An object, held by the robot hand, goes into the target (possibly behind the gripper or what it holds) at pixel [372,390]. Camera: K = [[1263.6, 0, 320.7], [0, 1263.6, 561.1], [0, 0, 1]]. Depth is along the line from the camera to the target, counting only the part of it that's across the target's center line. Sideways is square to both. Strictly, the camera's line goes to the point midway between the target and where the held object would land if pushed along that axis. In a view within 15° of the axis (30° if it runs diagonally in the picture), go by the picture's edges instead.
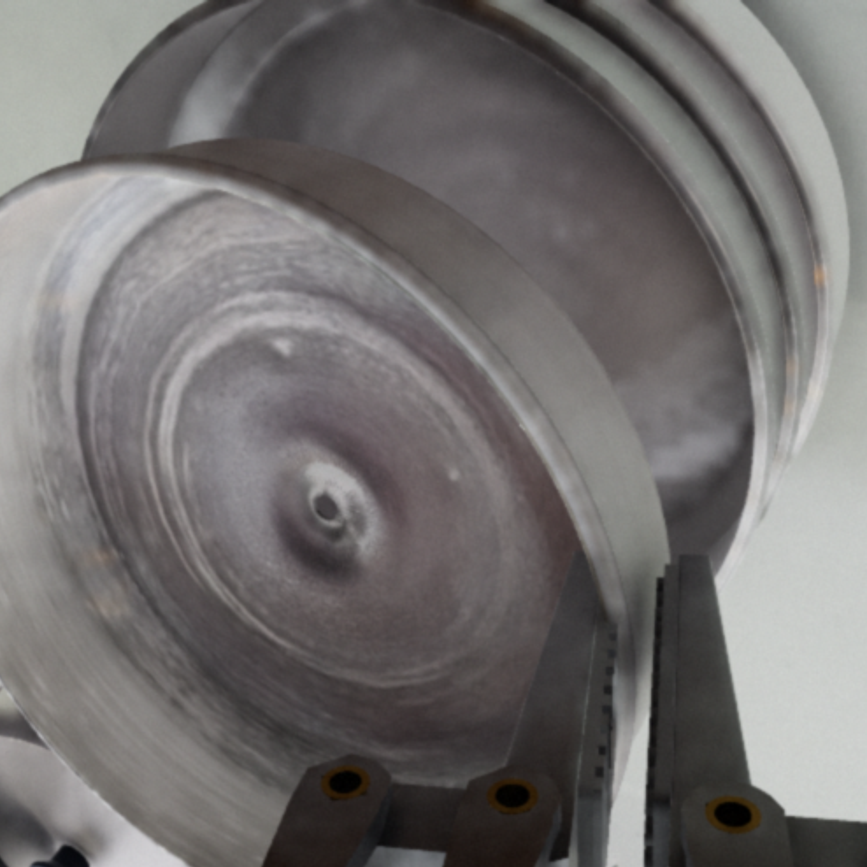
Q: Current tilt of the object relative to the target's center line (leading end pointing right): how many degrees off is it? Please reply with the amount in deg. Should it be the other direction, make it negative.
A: 5
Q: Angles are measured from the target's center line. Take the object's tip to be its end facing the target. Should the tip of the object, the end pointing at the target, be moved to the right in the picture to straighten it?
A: No
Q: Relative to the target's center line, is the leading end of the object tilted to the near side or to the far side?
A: far side
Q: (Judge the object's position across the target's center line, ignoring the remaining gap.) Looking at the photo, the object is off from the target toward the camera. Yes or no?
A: No
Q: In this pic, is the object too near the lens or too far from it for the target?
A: Too far
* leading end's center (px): x=330, y=503
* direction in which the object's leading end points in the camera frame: [0.54, -0.46, 0.70]
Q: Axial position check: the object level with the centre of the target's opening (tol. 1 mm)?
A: no
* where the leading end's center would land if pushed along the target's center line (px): x=367, y=465
